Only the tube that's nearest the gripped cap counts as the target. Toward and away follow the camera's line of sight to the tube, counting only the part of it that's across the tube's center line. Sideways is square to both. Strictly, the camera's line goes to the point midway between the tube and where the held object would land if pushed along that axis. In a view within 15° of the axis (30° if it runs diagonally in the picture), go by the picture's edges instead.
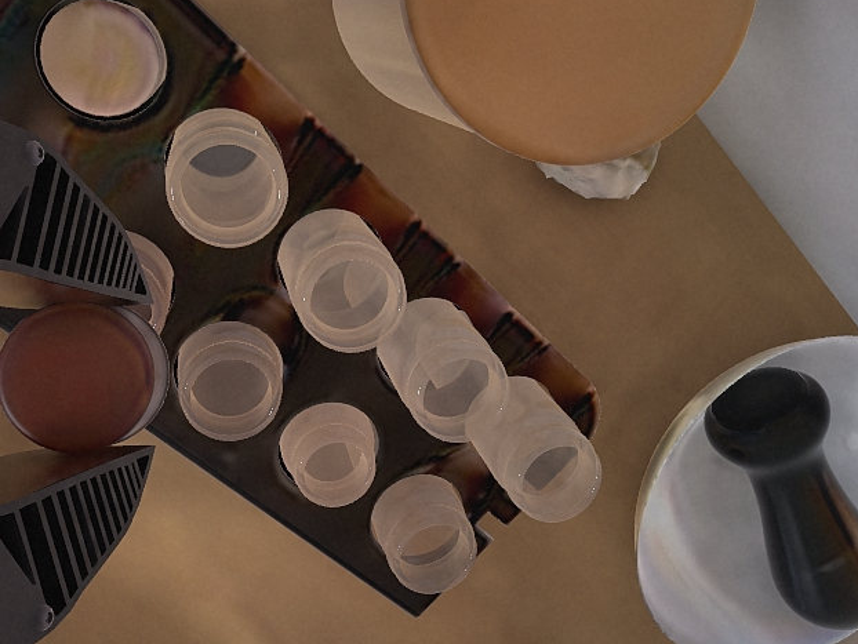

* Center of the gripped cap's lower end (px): [94, 373]
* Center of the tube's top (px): [105, 316]
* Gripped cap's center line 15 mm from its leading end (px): [74, 377]
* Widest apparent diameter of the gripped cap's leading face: 154 px
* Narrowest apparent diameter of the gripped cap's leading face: 146 px
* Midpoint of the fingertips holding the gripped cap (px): [93, 376]
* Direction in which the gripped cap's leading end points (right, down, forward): [-0.14, 0.01, 0.99]
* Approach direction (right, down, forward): [-0.25, -0.31, 0.92]
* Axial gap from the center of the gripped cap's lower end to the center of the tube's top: 30.1 mm
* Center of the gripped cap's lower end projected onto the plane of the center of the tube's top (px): [108, 328]

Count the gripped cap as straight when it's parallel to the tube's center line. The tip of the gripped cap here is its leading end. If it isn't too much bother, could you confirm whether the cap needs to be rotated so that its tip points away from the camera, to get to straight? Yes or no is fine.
No

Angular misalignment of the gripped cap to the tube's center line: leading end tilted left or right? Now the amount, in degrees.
Right, 13 degrees

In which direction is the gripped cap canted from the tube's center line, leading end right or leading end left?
Right

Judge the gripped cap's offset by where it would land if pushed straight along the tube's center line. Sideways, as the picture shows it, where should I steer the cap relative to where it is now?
Further left

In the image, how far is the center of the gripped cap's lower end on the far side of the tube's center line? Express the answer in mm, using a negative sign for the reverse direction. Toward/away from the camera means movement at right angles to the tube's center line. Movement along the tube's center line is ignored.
2.8

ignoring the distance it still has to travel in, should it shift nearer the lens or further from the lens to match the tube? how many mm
nearer the lens, 2.8 mm
